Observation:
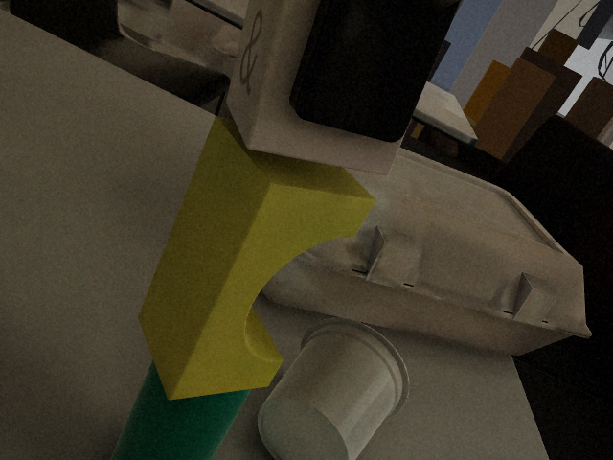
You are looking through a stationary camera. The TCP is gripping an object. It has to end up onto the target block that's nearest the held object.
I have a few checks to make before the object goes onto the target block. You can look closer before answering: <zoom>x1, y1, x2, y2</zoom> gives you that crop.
<zoom>110, 10, 390, 290</zoom>
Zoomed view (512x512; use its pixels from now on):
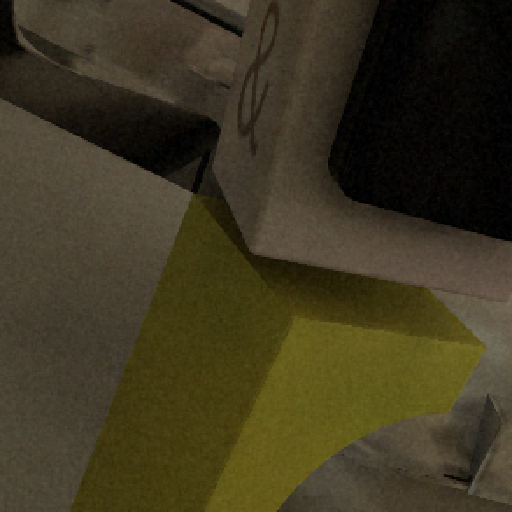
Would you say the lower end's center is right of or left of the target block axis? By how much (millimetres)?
0.6 mm left
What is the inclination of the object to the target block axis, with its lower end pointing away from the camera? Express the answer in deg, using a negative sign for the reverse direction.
-1.1
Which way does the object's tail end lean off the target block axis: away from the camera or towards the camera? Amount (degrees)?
1.1 degrees away
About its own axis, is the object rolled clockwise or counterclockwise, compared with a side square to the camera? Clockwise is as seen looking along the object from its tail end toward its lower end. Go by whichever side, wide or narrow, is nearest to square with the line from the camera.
Counterclockwise
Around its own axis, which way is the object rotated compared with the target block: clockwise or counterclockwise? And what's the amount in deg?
16.6 degrees clockwise
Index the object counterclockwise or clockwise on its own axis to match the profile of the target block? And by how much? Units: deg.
16.6 degrees counterclockwise
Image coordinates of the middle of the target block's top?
(339, 269)
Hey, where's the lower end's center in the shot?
(351, 234)
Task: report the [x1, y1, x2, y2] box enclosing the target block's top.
[190, 189, 490, 349]
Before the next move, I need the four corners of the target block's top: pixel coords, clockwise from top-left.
(190, 189), (374, 234), (490, 349), (292, 317)
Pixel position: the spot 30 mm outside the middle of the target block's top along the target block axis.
(456, 27)
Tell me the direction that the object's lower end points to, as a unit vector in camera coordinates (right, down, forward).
[-0.28, 0.87, 0.41]
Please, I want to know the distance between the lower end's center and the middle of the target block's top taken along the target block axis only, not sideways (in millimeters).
4.4
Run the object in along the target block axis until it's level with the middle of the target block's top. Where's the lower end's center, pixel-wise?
(335, 266)
